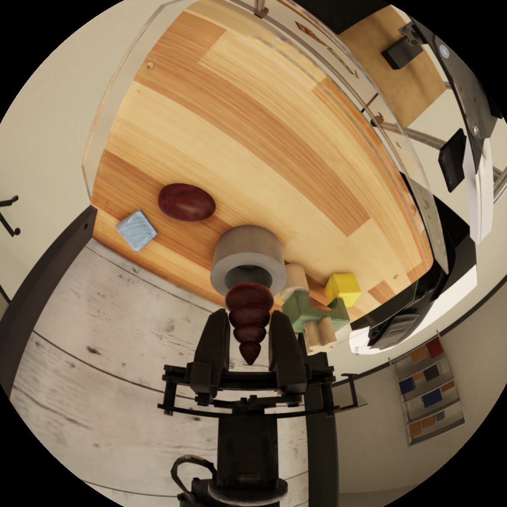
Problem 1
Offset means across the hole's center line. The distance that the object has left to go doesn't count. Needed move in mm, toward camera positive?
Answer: -7 mm
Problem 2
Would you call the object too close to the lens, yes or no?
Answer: Yes
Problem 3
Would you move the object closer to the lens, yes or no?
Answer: No
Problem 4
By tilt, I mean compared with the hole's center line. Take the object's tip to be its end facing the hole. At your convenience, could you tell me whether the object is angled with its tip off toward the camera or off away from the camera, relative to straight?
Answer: Toward
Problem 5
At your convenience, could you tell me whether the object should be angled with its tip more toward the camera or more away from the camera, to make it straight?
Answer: Away
